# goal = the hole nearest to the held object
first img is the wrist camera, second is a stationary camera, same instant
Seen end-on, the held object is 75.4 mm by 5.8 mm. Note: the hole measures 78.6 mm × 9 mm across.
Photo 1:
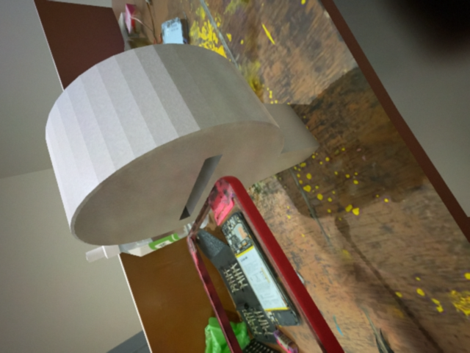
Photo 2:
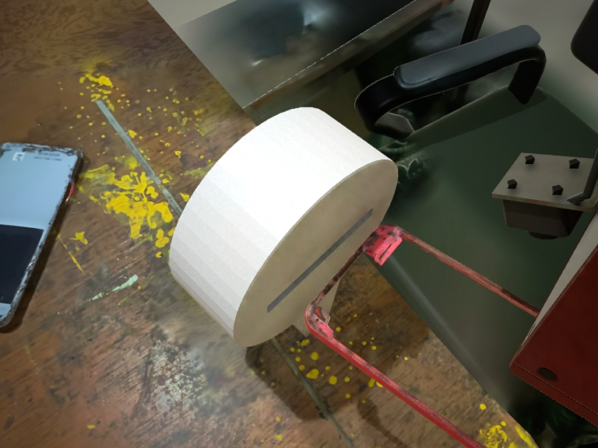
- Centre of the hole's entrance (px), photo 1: (195, 194)
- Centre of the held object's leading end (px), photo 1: (203, 210)
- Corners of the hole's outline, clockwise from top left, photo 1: (205, 158), (223, 153), (190, 216), (178, 220)
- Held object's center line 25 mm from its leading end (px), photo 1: (223, 252)
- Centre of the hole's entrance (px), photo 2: (322, 258)
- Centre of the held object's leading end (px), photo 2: (342, 267)
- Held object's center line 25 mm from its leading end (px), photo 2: (384, 294)
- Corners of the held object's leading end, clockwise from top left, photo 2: (379, 222), (378, 228), (302, 317), (302, 311)
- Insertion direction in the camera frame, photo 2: [-0.71, -0.60, 0.36]
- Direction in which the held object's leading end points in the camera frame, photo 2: [-0.78, -0.50, 0.37]
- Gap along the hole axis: 11.3 mm
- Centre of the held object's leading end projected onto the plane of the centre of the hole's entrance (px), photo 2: (326, 253)
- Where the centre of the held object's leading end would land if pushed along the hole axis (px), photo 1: (194, 193)
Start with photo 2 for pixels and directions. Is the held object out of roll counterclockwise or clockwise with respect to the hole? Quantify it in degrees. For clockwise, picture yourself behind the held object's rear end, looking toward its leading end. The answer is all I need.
5° clockwise
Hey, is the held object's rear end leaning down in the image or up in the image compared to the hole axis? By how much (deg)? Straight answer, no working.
7° up
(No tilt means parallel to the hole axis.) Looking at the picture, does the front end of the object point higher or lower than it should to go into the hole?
lower
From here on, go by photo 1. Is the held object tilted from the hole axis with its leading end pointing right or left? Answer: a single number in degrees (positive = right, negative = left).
+1
